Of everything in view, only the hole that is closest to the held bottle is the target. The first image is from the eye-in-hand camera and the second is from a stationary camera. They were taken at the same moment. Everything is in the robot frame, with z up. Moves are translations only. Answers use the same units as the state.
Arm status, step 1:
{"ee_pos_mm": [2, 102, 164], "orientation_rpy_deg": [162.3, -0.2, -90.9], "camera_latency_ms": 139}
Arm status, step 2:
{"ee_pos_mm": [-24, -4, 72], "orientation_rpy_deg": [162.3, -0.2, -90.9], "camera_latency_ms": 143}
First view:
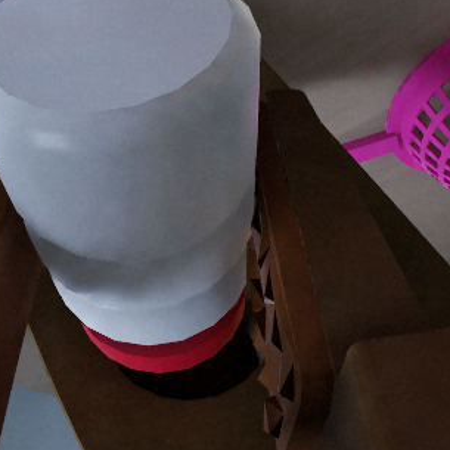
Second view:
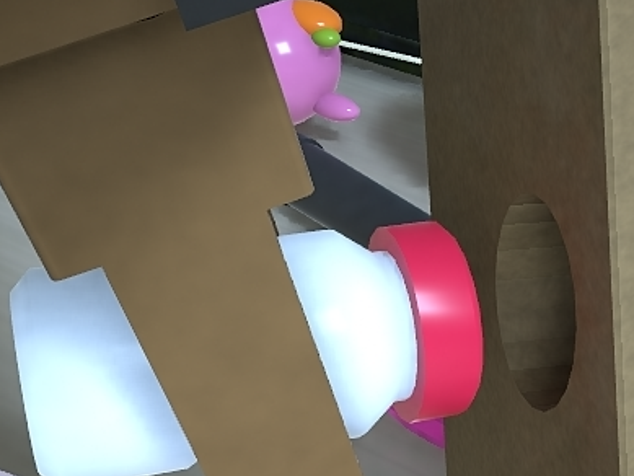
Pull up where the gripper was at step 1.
[2, 102, 164]
